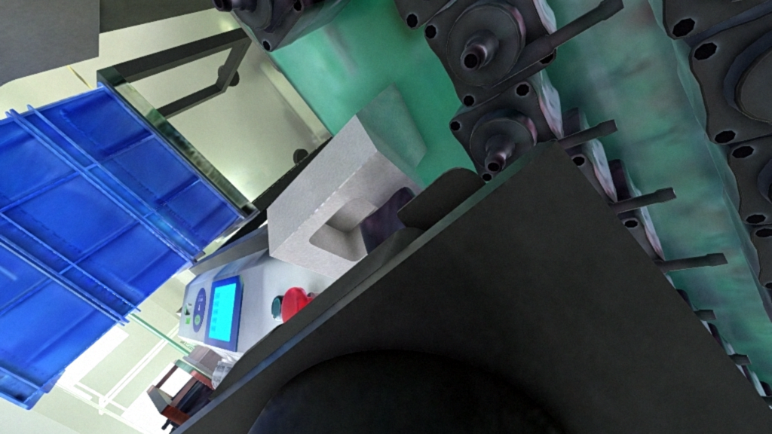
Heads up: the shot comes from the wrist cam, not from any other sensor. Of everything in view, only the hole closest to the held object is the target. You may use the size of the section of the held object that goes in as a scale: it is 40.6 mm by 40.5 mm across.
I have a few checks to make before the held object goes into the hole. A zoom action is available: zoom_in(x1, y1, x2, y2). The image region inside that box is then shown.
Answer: zoom_in(260, 60, 520, 320)
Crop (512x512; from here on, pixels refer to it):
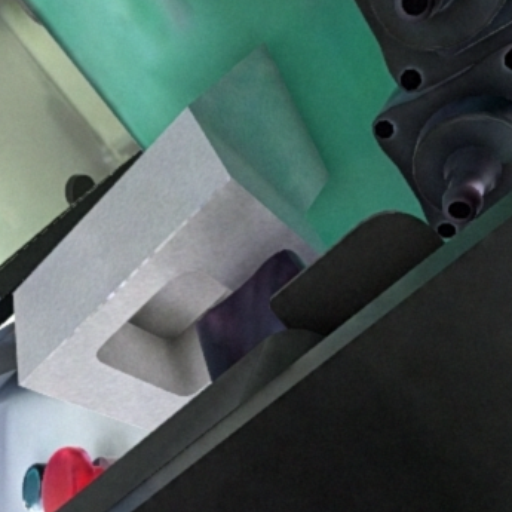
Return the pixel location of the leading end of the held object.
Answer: (271, 310)
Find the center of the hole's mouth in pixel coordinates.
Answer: (188, 339)
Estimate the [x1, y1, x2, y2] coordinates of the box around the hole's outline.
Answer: [88, 261, 278, 400]
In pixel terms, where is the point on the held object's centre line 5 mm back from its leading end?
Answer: (277, 322)
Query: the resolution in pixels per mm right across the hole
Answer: 3.2
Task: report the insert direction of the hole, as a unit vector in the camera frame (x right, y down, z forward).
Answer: [-0.32, -0.65, 0.68]
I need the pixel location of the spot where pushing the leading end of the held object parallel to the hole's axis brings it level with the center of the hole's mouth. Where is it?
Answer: (265, 297)
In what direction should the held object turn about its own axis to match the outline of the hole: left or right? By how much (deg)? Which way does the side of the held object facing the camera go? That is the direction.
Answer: left, 0.9 degrees
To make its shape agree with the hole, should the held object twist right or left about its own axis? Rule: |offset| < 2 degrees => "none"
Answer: none
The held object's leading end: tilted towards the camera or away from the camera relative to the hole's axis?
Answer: towards
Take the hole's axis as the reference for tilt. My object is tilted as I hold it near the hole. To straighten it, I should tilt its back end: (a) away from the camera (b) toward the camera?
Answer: b
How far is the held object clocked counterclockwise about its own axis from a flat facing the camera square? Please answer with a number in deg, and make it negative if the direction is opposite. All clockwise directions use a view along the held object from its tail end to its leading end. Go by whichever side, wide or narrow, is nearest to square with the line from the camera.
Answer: 18.6
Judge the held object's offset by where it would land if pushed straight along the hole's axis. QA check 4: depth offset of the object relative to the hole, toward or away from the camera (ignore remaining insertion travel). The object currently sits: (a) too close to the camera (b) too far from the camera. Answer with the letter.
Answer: a
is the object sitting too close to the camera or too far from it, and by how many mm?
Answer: too close to the camera, 3 mm
